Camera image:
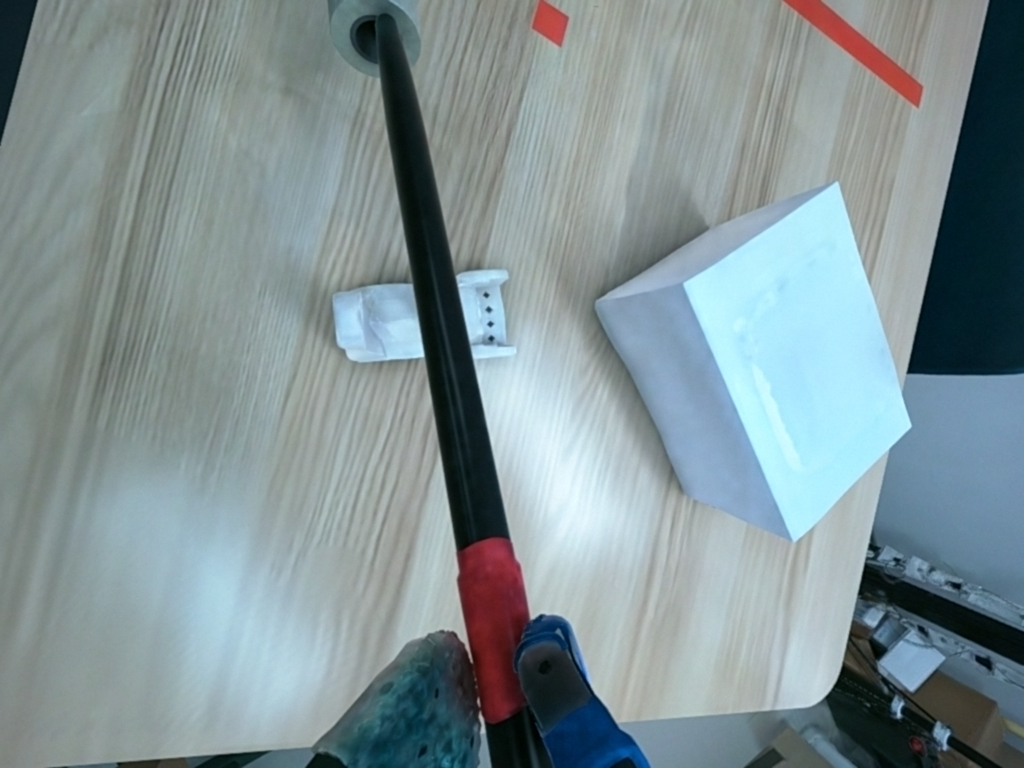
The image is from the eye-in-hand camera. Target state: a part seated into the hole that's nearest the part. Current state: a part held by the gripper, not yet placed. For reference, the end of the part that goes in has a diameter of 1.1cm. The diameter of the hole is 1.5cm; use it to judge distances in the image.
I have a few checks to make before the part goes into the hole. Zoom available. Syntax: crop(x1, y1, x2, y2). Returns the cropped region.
crop(300, 0, 470, 170)
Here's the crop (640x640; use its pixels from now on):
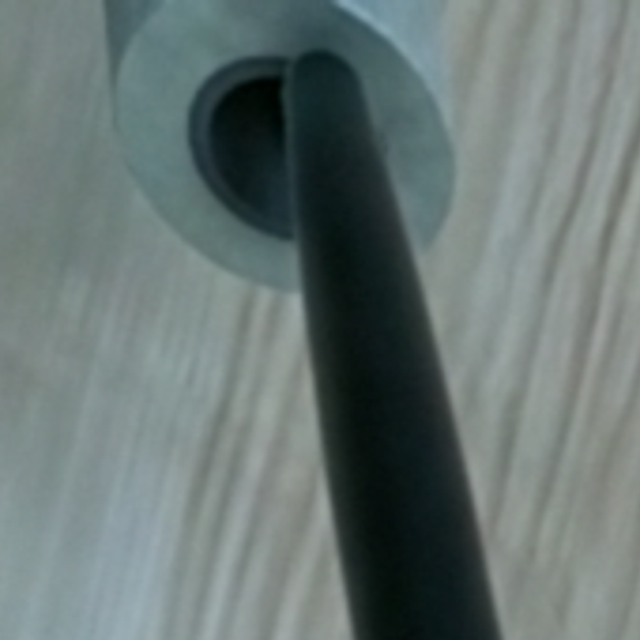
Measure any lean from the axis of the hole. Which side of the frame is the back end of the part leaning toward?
Right
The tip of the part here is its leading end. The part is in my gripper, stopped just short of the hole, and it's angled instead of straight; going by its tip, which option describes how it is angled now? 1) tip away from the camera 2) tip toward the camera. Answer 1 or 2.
1
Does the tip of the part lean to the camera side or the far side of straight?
It leans to the far side, by 13°.
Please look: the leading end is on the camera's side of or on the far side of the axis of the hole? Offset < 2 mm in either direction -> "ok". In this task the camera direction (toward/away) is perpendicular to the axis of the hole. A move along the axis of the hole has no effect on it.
Camera's side
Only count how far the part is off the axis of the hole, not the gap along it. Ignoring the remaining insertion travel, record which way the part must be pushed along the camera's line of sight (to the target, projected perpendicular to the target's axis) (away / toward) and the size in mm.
Away, 8 mm
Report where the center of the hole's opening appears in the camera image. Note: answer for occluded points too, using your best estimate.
(290, 155)
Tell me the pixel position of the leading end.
(323, 81)
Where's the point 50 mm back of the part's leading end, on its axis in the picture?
(395, 471)
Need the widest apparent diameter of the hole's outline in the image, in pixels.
174 px
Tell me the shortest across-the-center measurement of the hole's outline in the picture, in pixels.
137 px
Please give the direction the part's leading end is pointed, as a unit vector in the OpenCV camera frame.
[-0.22, -0.92, 0.31]
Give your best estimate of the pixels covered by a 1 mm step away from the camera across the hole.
10.0
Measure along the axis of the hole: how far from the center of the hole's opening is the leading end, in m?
0.001 m
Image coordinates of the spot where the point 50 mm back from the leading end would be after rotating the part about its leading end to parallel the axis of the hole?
(369, 583)
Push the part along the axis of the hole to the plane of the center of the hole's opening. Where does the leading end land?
(322, 76)
